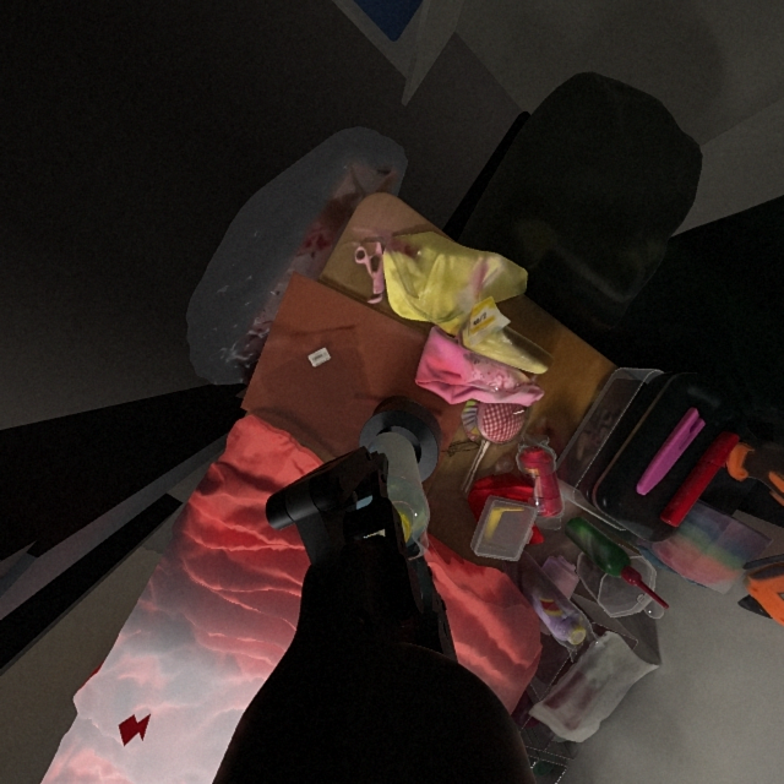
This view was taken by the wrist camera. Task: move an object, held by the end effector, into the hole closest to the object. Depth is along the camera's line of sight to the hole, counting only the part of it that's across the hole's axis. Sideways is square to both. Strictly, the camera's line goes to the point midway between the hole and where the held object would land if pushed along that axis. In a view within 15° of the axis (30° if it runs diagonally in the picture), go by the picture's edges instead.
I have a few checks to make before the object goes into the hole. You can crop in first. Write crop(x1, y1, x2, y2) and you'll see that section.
crop(320, 390, 470, 540)
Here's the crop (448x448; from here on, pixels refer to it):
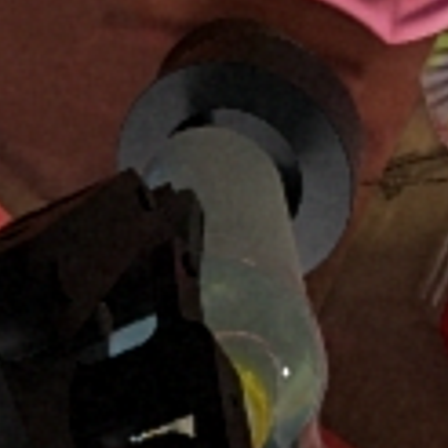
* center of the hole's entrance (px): (229, 179)
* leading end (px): (208, 194)
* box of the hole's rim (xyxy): [159, 108, 302, 246]
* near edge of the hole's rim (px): (265, 121)
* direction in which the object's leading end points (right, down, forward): [-0.01, -0.13, 0.99]
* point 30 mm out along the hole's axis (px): (206, 216)
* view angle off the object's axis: 22°

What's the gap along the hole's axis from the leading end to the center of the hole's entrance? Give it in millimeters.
Can't tell exactly at this size: about 9 to 40 mm. A closer look would help.
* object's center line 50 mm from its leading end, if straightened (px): (159, 271)
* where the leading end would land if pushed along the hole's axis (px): (223, 170)

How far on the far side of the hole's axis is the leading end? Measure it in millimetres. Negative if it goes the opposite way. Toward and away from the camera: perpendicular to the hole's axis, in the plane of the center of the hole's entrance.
-1.8

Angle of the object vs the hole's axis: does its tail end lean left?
no

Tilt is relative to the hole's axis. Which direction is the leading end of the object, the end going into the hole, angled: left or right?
left

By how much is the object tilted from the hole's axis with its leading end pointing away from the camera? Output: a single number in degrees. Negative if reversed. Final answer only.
14
